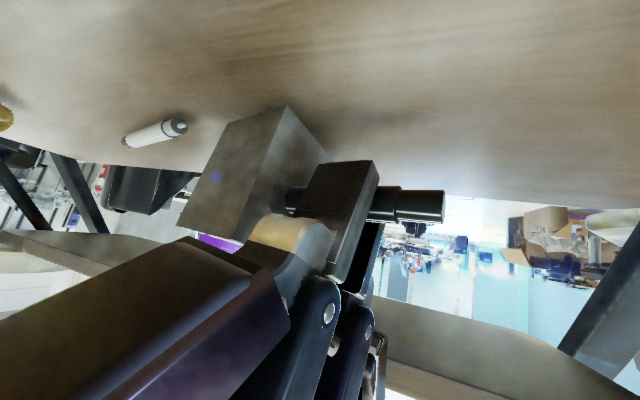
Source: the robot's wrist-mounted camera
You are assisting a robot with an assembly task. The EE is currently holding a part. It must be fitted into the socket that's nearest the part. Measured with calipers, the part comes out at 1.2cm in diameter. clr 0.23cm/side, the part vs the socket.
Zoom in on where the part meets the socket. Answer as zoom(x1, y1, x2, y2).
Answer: zoom(230, 140, 330, 240)
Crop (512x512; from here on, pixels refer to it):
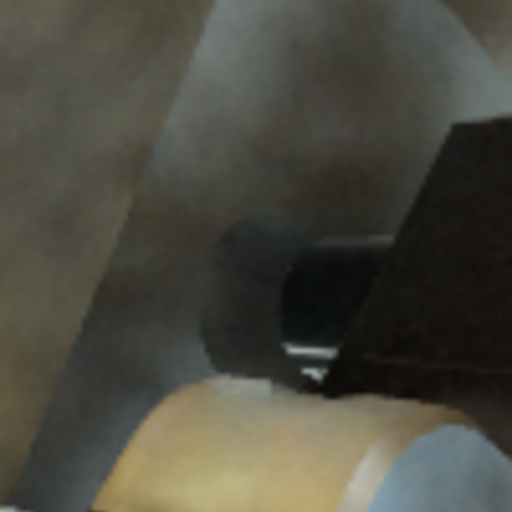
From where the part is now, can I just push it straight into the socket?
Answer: Yes. It's lined up and straight, so slide it straight in.
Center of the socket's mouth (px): (272, 304)
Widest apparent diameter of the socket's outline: 191 px
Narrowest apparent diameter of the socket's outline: 138 px
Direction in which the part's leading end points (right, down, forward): [-0.81, -0.03, 0.59]
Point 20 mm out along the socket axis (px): (459, 313)
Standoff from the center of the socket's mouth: 5 mm
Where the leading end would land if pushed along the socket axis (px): (284, 307)
